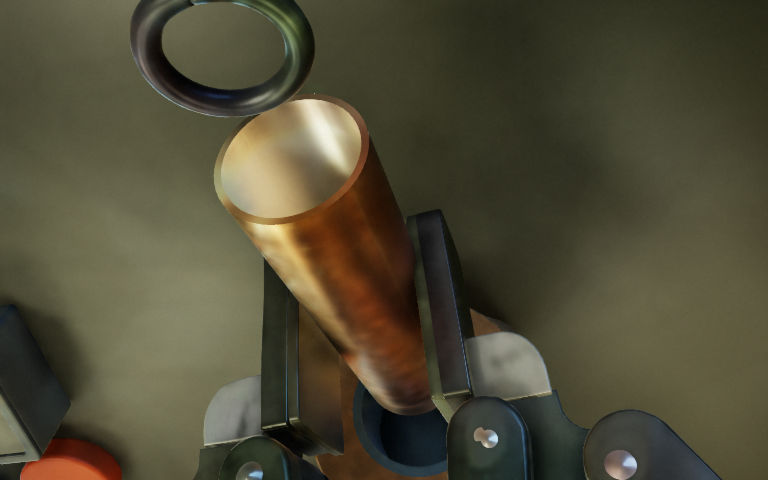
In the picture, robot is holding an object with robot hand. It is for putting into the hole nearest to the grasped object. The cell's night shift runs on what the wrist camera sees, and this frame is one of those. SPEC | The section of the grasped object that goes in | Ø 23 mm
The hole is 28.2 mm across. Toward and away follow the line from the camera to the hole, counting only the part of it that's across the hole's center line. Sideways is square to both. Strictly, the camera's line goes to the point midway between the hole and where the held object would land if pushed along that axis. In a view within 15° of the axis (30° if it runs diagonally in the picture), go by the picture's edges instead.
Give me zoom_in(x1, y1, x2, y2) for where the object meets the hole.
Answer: zoom_in(170, 40, 610, 480)
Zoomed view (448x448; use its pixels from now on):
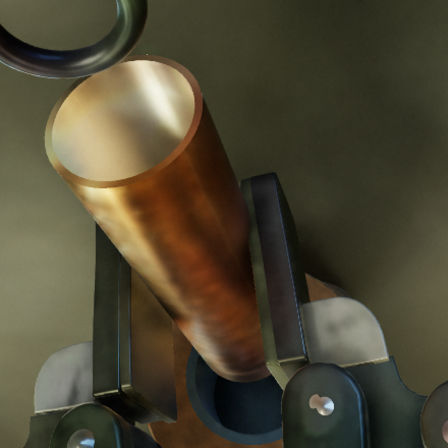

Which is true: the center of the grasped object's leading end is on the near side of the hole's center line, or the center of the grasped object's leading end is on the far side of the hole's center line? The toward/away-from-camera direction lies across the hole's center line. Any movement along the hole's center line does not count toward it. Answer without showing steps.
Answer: Far side

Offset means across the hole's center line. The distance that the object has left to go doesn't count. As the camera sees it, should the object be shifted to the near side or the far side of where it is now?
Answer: the near side

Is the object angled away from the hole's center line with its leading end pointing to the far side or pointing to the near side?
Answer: Near side

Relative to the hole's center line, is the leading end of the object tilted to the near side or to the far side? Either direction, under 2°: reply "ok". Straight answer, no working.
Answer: Near side

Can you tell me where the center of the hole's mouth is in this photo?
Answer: (253, 372)

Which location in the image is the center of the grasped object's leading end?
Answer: (246, 334)

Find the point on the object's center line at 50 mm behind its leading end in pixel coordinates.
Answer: (188, 232)

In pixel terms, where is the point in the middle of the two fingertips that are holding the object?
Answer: (198, 211)

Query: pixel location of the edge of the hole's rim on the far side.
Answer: (225, 323)

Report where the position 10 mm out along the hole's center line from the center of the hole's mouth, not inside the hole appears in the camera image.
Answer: (246, 360)

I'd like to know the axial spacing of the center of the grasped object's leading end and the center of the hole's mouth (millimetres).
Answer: 4.7 mm

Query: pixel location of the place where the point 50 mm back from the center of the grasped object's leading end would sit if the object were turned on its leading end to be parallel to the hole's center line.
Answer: (198, 247)

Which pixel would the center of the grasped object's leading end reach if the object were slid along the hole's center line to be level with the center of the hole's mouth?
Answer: (249, 340)

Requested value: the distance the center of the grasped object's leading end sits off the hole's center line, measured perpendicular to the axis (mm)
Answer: 7.9 mm
